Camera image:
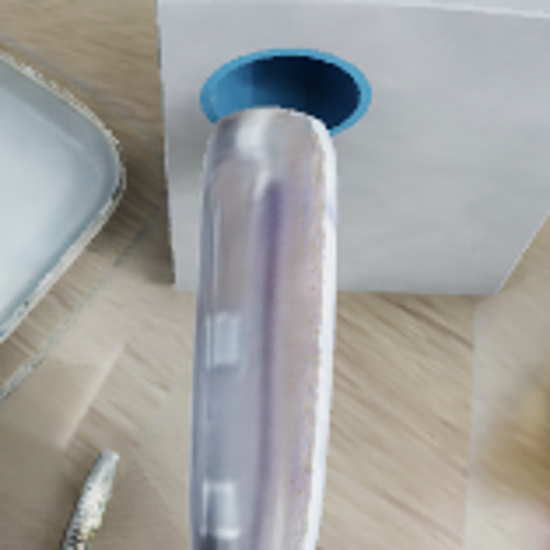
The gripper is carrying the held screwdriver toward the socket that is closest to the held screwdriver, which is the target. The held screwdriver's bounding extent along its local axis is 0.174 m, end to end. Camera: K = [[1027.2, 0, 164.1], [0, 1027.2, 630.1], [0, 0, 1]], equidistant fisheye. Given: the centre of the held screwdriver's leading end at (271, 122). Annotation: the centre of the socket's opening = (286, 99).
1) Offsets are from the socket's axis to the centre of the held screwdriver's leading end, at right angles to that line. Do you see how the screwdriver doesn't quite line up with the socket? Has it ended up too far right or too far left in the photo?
It's ended up too far left.

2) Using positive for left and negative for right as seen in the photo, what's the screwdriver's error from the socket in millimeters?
+2.1 mm

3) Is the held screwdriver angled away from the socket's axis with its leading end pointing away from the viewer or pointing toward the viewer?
Toward

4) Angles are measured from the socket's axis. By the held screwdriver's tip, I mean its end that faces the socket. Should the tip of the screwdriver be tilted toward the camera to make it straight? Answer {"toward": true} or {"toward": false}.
{"toward": false}

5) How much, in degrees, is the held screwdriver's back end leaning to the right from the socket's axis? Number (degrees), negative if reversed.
-5

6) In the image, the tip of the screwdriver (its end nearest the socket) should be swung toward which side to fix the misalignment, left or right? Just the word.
left

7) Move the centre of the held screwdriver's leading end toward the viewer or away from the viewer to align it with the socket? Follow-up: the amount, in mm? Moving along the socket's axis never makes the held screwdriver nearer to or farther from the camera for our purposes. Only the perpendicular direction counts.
0.0 mm
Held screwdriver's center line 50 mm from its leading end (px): (255, 502)
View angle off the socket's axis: 55°
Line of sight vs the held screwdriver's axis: 67°
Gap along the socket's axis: 3.6 mm
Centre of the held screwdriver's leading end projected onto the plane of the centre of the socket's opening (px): (269, 100)
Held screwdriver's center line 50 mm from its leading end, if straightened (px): (289, 492)
